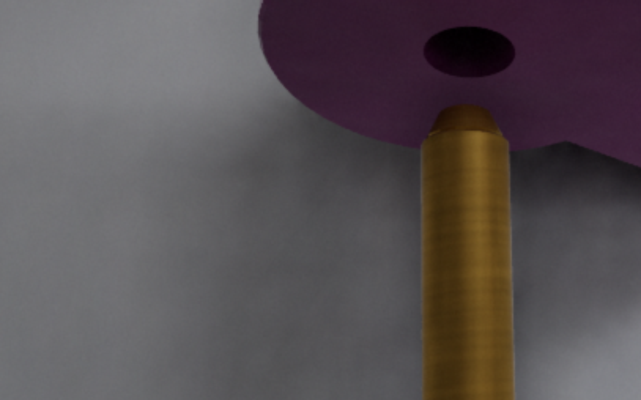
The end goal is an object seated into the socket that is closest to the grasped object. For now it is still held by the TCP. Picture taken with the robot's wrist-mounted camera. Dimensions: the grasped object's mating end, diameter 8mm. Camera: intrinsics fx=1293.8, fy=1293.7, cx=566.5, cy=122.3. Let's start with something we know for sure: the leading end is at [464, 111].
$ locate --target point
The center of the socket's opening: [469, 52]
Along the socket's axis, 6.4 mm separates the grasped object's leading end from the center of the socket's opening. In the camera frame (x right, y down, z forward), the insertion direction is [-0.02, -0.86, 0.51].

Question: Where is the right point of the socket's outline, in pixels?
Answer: [515, 54]
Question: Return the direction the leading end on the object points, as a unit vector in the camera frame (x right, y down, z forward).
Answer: [-0.04, -0.94, 0.34]
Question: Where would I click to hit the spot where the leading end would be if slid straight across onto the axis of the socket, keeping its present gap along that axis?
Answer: [468, 110]
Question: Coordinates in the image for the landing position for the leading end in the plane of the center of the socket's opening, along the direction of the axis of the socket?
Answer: [466, 53]
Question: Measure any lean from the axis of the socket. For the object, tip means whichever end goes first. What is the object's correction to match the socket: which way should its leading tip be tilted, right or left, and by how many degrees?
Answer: Right, 2 degrees
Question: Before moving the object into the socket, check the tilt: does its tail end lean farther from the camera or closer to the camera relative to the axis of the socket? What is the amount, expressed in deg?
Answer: Farther, 11 degrees
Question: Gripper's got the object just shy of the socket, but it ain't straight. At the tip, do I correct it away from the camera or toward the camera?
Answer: Away
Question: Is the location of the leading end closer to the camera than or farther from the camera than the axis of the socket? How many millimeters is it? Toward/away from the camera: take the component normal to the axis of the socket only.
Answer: Farther, 0.2 mm
